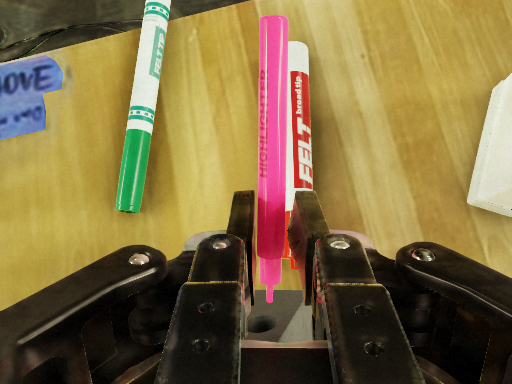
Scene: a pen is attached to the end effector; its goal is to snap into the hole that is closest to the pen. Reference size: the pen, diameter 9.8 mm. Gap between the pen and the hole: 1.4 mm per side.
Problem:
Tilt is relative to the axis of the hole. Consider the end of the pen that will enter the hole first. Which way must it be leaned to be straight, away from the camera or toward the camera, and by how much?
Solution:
Toward the camera, 8°
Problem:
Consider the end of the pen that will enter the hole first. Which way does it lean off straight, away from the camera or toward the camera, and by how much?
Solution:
Away from the camera, 8°
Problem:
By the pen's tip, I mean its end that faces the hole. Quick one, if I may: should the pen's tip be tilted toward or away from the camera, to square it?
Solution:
Toward
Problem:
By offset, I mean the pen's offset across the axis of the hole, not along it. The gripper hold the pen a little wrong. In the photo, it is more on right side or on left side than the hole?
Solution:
Right side
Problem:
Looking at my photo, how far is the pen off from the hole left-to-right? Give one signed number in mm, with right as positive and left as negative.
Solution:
+4.6 mm
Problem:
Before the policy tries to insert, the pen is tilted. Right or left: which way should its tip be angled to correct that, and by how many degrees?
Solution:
Right, 10 degrees
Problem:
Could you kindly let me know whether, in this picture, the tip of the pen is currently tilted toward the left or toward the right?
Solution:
The tip is tilted toward the left.
